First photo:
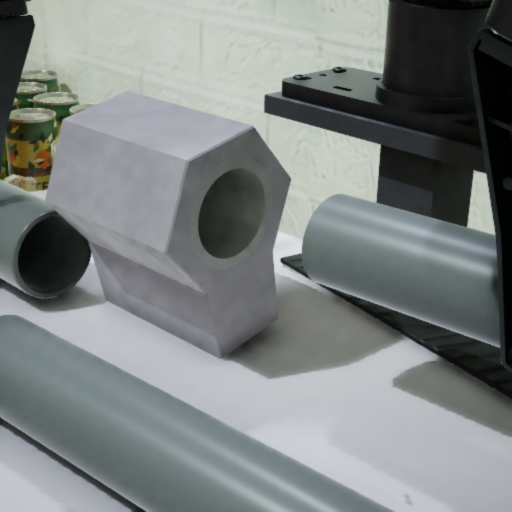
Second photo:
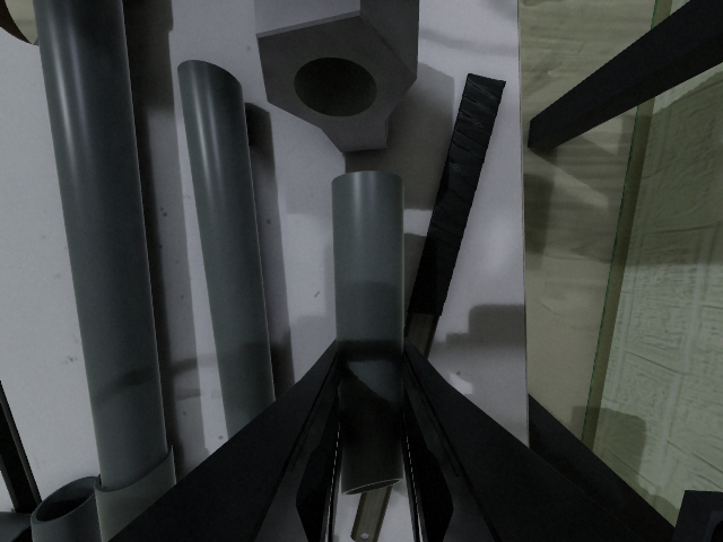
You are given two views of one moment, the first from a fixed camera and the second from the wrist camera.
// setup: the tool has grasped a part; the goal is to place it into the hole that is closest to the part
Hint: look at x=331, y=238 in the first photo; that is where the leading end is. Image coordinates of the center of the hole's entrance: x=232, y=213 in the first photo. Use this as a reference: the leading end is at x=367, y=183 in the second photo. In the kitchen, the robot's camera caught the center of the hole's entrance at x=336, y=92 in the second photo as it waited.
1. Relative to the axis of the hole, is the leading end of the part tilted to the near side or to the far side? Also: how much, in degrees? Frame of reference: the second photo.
1 degree to the far side
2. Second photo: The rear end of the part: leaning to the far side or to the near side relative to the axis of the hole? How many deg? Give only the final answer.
1 degree to the near side
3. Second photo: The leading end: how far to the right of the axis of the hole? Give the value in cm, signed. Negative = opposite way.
+1.1
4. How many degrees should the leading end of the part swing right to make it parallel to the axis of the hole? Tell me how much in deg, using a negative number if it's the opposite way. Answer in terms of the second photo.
+1
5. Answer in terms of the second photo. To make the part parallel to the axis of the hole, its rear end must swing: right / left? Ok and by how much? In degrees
1 degree left
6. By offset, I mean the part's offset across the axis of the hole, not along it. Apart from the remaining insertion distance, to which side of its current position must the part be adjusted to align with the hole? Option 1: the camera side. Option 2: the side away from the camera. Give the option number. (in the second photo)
1
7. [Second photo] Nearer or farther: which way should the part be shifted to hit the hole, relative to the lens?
Nearer
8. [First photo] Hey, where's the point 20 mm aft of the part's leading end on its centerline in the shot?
x=388, y=256
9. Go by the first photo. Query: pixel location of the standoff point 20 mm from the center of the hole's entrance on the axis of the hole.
x=282, y=232
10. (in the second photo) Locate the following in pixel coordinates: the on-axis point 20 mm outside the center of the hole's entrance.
x=337, y=154
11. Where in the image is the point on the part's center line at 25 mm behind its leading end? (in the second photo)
x=368, y=251
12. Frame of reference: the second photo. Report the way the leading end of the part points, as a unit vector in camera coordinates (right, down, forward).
[-0.02, -0.99, -0.10]
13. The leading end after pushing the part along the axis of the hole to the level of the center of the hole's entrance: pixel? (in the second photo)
x=367, y=97
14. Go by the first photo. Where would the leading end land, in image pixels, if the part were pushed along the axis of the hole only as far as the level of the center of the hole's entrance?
x=257, y=212
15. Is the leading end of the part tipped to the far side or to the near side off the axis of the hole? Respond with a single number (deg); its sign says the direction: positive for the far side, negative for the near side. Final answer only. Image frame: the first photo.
-1
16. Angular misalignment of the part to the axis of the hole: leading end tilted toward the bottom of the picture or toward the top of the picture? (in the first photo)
down
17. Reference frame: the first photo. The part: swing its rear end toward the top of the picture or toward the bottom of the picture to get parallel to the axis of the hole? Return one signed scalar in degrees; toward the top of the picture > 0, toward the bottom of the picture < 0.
-2
